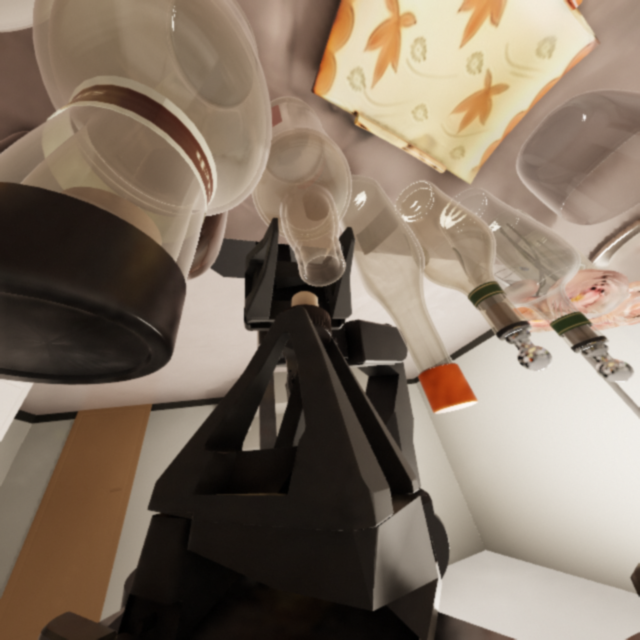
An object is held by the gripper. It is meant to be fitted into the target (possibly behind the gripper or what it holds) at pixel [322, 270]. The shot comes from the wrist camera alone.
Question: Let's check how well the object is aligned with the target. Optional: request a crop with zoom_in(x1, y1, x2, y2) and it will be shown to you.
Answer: zoom_in(210, 180, 370, 340)
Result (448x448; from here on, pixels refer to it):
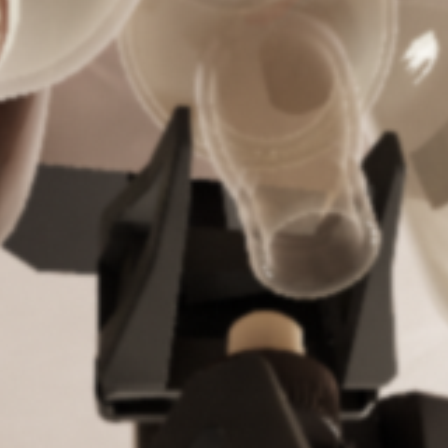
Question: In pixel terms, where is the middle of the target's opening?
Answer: (316, 253)
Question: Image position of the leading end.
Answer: (265, 333)
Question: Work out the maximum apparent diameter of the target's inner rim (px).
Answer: 101
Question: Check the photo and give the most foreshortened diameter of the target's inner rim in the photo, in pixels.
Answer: 73
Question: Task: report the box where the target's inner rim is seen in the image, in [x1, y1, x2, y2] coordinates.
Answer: [266, 212, 365, 288]
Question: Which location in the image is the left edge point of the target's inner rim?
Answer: (266, 263)
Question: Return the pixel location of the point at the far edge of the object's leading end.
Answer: (271, 356)
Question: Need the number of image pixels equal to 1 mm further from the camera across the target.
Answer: 3.2
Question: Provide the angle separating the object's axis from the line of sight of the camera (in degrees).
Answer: 49
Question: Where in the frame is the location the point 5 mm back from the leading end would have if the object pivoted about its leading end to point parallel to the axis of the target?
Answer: (268, 352)
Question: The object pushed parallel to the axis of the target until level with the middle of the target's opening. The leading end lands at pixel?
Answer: (254, 267)
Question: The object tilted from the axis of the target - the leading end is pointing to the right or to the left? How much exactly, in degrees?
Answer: 7 deg right
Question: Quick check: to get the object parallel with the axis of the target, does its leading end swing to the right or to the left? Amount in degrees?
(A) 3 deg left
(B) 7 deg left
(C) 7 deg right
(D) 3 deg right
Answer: B
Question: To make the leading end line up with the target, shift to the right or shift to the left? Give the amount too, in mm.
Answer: 14.6 mm right
